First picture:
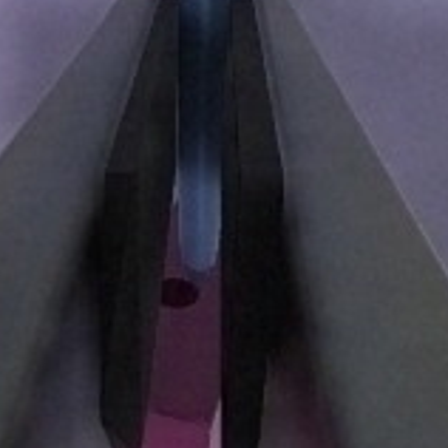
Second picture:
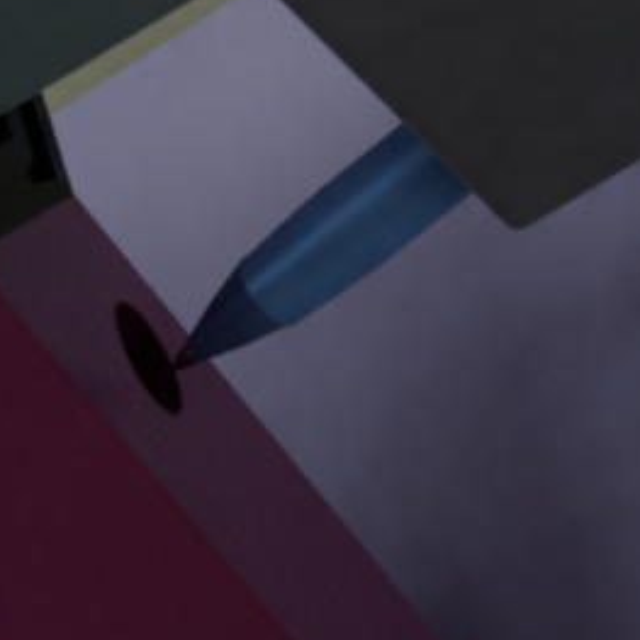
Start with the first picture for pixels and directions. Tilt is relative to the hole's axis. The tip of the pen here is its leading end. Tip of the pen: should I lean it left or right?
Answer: Left.

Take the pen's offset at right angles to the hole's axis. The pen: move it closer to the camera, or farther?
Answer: Farther

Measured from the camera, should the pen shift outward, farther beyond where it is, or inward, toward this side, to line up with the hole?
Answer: Outward

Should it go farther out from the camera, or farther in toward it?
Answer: Farther out from the camera, 2.5 mm.

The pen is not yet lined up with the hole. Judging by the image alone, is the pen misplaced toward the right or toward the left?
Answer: Toward the right

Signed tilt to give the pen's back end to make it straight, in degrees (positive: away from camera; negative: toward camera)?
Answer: +12°
